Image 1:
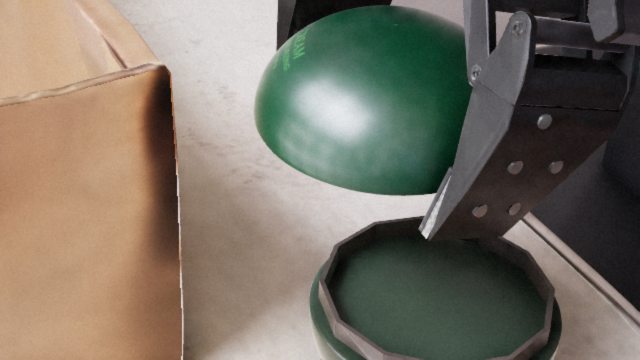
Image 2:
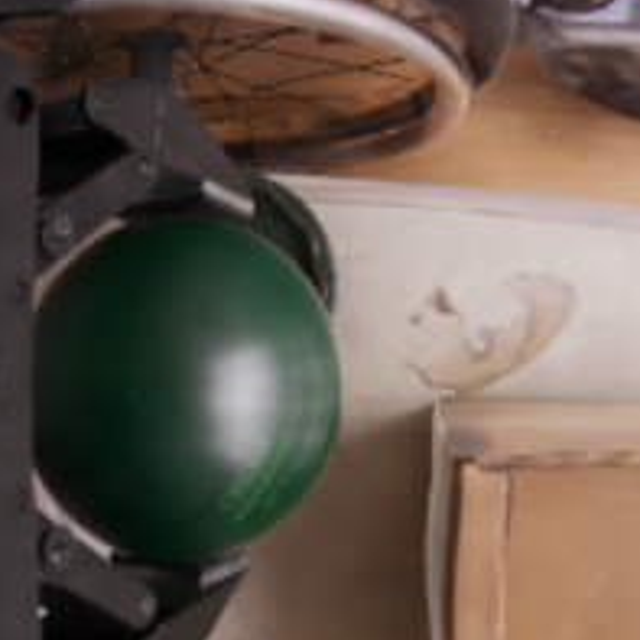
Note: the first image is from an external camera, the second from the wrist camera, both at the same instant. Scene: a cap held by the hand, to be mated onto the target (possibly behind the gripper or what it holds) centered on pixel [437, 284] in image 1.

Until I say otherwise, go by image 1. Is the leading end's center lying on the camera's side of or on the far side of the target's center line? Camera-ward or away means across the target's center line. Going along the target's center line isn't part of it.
far side

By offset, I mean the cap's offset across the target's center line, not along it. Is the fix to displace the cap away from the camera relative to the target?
No

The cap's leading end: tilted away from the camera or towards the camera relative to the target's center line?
away
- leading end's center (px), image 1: [387, 116]
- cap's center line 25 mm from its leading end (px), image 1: [394, 38]
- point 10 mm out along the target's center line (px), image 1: [441, 258]
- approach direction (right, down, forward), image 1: [-0.04, 0.83, 0.56]
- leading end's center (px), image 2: [175, 389]
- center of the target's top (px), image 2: [205, 293]
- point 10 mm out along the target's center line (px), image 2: [195, 291]
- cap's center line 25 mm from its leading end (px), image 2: [138, 393]
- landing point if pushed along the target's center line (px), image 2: [228, 376]
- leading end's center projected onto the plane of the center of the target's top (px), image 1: [374, 247]
